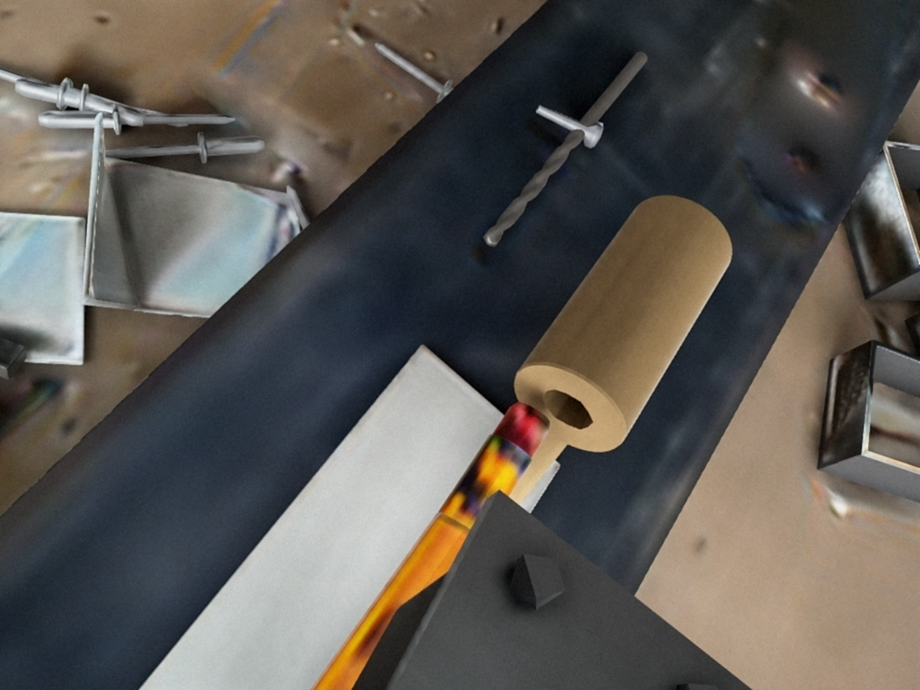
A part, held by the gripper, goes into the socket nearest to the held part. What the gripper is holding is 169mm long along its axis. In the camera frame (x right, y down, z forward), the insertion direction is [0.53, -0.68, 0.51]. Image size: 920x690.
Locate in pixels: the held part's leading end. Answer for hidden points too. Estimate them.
(534, 412)
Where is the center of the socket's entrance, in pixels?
(567, 409)
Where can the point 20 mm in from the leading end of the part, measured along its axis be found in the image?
(466, 510)
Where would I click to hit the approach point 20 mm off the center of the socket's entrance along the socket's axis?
(507, 501)
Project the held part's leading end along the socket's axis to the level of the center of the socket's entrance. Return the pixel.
(543, 399)
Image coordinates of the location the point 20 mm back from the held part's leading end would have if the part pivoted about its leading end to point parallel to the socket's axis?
(472, 504)
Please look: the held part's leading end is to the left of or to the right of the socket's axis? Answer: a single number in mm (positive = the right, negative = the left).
-4
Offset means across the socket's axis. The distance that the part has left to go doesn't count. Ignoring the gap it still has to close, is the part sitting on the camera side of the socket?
No
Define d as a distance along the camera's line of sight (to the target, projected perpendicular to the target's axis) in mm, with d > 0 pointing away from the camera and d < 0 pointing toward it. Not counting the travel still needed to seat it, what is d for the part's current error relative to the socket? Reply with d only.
2
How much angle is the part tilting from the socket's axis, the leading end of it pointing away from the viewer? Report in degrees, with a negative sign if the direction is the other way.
-13
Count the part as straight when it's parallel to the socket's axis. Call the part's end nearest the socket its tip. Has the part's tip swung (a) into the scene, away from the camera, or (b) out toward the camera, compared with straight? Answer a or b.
b
